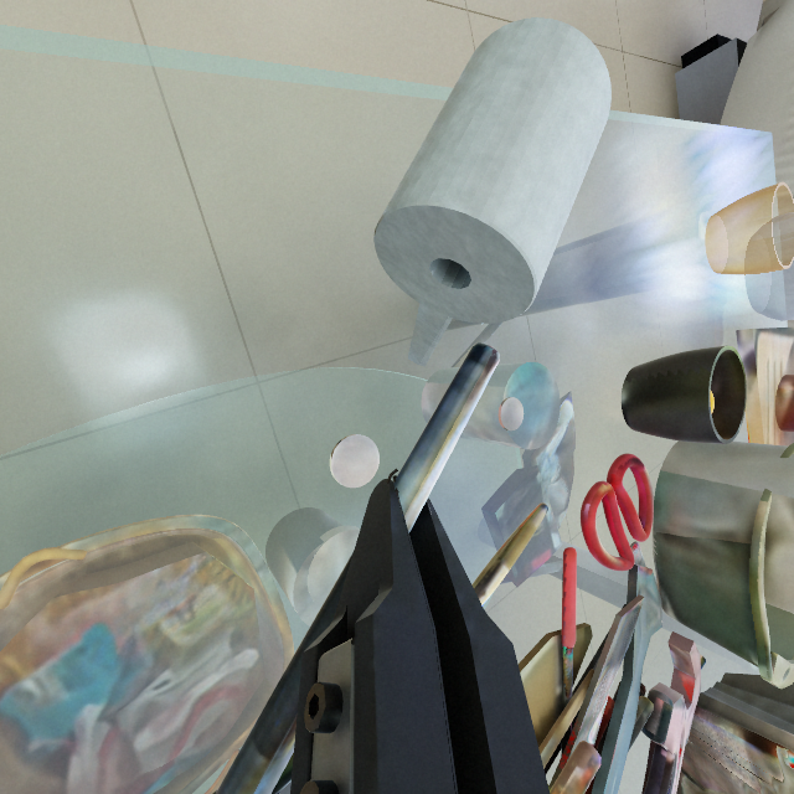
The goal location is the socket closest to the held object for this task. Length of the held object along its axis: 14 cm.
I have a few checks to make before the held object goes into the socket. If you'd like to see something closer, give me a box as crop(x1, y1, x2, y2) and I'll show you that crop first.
crop(380, 200, 730, 550)
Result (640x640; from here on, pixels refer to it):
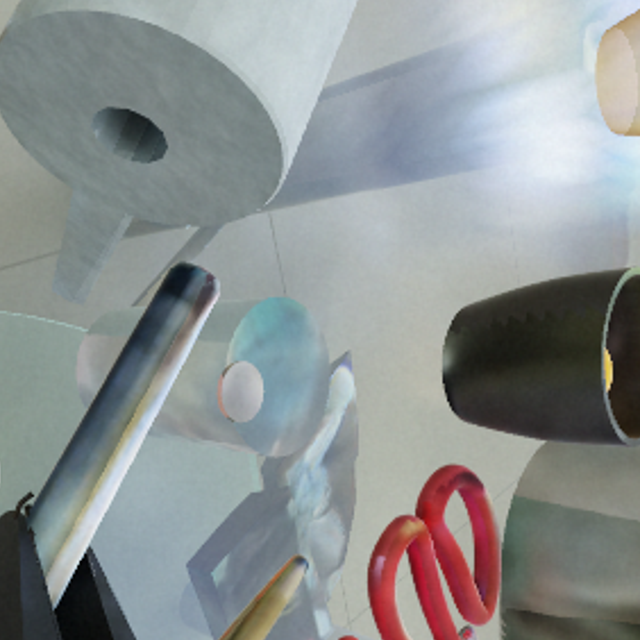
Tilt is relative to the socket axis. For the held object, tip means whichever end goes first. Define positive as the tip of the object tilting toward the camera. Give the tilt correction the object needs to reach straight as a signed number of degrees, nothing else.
-16
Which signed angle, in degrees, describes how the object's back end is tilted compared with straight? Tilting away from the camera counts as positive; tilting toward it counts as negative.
+16°
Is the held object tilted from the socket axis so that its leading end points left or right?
right
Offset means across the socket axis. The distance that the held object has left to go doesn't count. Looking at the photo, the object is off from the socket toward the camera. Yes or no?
Yes
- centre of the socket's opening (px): (128, 136)
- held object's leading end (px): (200, 268)
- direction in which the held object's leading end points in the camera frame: [0.48, -0.88, -0.04]
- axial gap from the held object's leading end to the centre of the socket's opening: 17.9 mm
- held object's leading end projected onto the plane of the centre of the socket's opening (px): (249, 153)
